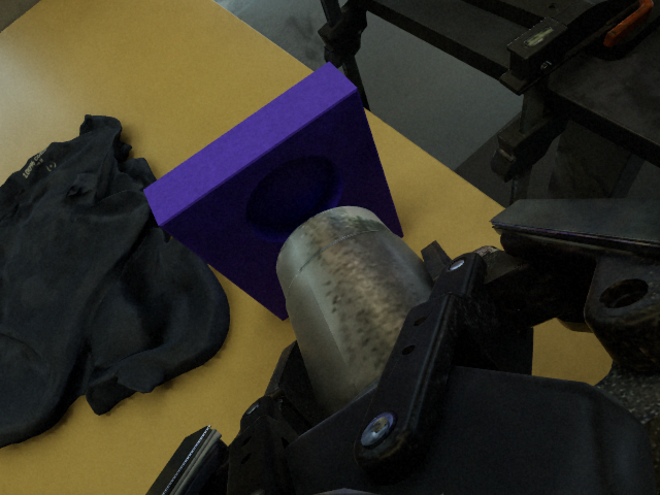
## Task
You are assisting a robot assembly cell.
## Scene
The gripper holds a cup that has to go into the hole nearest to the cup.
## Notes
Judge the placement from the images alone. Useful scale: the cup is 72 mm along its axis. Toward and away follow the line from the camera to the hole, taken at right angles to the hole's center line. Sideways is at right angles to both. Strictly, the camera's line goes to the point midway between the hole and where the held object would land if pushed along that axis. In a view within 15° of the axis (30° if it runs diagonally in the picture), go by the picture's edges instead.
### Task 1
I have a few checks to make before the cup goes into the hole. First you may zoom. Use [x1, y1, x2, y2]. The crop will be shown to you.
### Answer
[200, 90, 550, 440]
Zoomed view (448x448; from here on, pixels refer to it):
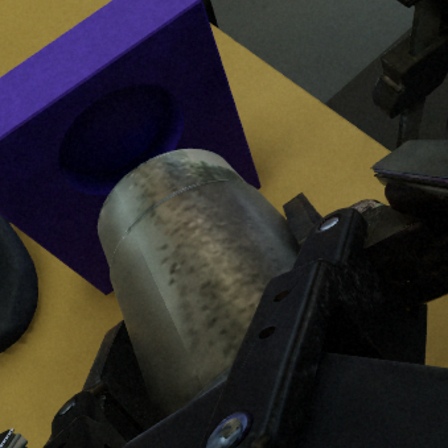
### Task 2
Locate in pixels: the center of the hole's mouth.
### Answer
(124, 143)
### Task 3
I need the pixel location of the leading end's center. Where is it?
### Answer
(165, 203)
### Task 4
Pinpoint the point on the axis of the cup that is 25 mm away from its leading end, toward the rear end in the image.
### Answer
(201, 261)
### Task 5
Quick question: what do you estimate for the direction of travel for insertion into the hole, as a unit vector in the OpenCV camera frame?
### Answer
[-0.49, -0.69, 0.53]
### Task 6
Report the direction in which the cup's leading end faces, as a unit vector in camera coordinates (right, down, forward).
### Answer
[-0.43, -0.69, 0.58]
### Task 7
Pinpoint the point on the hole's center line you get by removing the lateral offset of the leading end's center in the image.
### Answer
(171, 210)
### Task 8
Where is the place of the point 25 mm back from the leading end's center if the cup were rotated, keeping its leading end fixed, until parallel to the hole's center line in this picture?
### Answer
(205, 261)
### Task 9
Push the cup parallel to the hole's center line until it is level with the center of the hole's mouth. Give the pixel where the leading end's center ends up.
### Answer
(116, 136)
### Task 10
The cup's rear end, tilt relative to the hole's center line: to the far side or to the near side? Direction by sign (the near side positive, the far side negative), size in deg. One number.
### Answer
+4
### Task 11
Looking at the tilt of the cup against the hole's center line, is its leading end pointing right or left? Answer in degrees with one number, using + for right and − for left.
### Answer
+3
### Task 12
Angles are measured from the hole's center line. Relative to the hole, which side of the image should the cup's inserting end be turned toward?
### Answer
Left
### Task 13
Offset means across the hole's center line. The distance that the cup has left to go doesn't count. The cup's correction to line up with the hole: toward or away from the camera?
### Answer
Away
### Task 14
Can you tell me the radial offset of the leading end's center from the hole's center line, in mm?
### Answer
6 mm
